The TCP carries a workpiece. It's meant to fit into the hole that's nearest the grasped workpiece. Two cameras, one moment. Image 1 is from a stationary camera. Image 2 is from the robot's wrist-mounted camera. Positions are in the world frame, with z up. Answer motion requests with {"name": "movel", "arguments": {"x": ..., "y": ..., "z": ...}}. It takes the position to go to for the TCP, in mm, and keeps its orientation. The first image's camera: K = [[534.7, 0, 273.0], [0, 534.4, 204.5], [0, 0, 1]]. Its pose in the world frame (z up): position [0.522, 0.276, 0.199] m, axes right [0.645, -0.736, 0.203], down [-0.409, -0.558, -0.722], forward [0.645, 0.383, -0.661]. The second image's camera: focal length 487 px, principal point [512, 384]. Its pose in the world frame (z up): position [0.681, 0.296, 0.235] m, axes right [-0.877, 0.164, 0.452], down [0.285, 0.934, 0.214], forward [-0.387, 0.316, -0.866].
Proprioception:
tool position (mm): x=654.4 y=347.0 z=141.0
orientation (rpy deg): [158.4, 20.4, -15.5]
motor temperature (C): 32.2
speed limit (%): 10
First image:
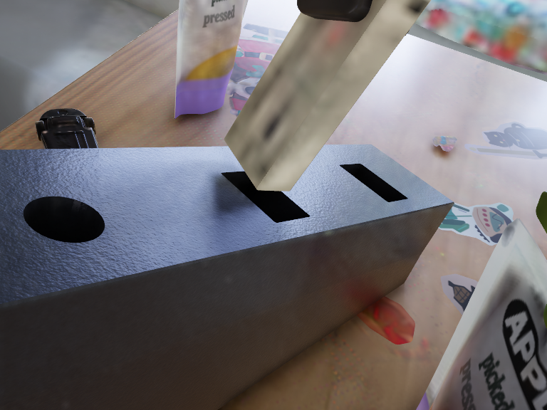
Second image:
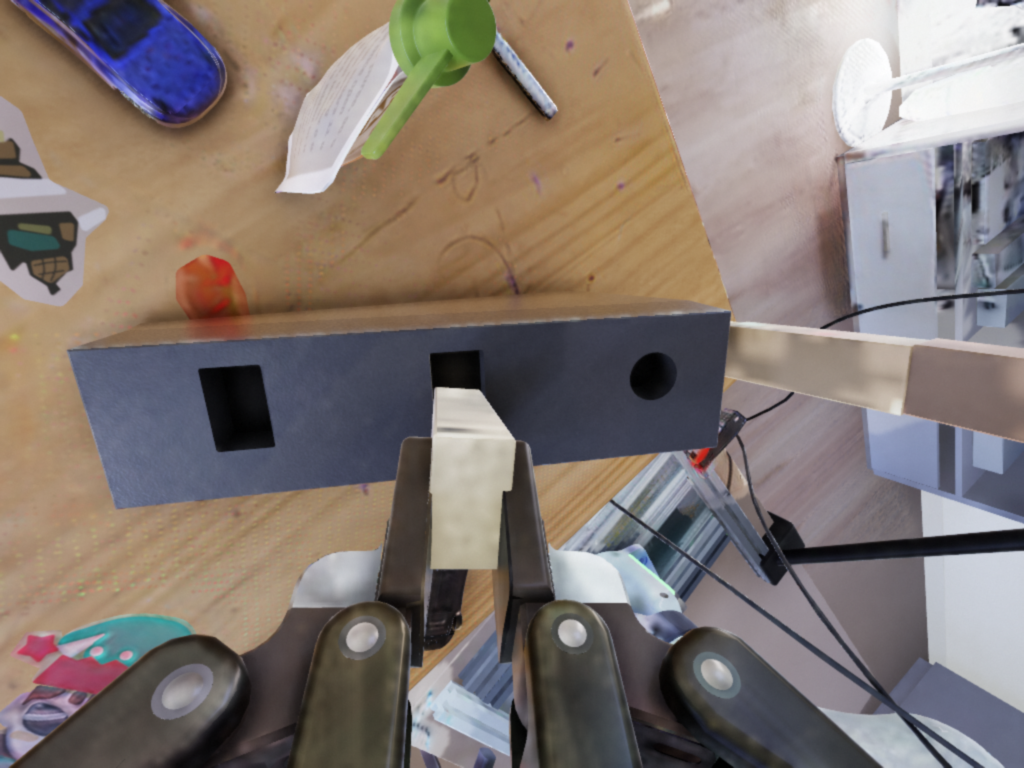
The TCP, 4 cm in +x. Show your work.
Now at x=654.4 y=347.0 z=141.0
Move by x=40.0 y=0.0 z=0.0
x: 654.4 + 40.0 = 694.4
y: 347.0 + 0.0 = 347.0
z: 141.0 + 0.0 = 141.0
=> {"name": "movel", "arguments": {"x": 694.4, "y": 347.0, "z": 141.0}}
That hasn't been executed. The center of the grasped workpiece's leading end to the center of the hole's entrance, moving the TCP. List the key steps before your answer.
Now at x=654.4 y=347.0 z=141.0
Move by x=-4.9 y=-9.6 z=-3.5
x: 654.4 - 4.9 = 649.5
y: 347.0 - 9.6 = 337.4
z: 141.0 - 3.5 = 137.5
=> {"name": "movel", "arguments": {"x": 649.5, "y": 337.4, "z": 137.5}}
